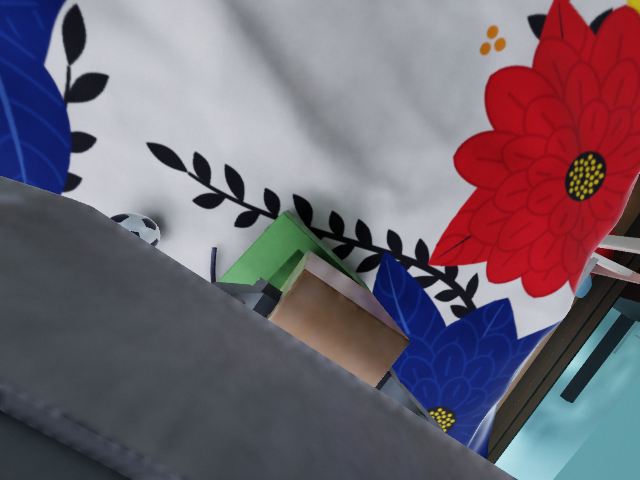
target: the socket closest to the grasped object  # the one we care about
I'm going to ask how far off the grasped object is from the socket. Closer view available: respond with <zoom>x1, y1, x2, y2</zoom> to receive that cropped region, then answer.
<zoom>150, 190, 430, 470</zoom>
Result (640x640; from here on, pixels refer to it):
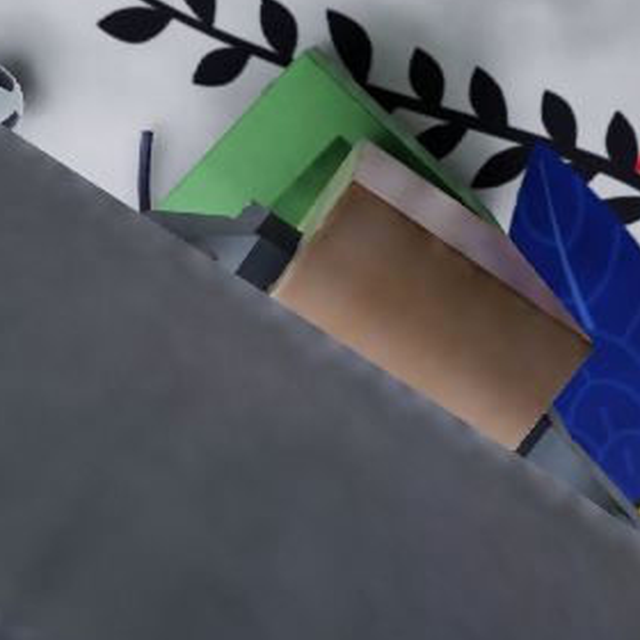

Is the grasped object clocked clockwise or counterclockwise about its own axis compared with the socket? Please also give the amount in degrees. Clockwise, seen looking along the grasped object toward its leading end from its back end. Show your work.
Across its leading end, its midline runs from (309, 209) to (456, 308)
Matched to the socket, that would run from (318, 199) to (447, 318)
So it's rolled about 9° counterclockwise
Final answer: 9° counterclockwise

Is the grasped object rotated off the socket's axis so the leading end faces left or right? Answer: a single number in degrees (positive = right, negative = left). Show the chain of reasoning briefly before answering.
Leading end at (384, 259)
50 mm back along its center line: (388, 359)
If it were straight, that would be at (394, 379)
The difference has a component of 5.9 px left
At about 4.66 px/mm, that's 5.9 / 4.66 = 1.3 mm
Its back end leans asin(1.3 / 50) = 1° that way, so its leading end points right
Final answer: 1

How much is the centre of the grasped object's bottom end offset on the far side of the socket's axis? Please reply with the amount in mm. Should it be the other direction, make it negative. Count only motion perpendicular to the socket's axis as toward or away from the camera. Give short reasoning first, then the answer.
Leading end at (384, 259), socket at (343, 260)
Gap along the axis ≈ 7.0 mm
Pushed straight in, it lands at (383, 249)
Its miss has a component of 11.0 px towards the camera
Scale that way ≈ 2.69 px/mm
Offset = 11.0 / 2.69 = 4.1 mm
Final answer: -4.1

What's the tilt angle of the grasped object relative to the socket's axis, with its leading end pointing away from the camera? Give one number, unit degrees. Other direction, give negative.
5

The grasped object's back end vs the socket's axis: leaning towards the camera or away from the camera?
Towards

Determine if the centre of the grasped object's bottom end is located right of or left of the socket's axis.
Right

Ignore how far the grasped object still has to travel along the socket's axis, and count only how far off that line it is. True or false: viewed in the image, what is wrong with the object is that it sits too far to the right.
True
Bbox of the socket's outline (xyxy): [210, 134, 471, 373]
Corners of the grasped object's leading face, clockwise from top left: (362, 135), (509, 237), (404, 377), (258, 281)
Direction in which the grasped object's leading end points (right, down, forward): [-0.03, -0.10, 1.00]
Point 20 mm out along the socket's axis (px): (339, 295)
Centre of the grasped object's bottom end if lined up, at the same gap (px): (342, 271)
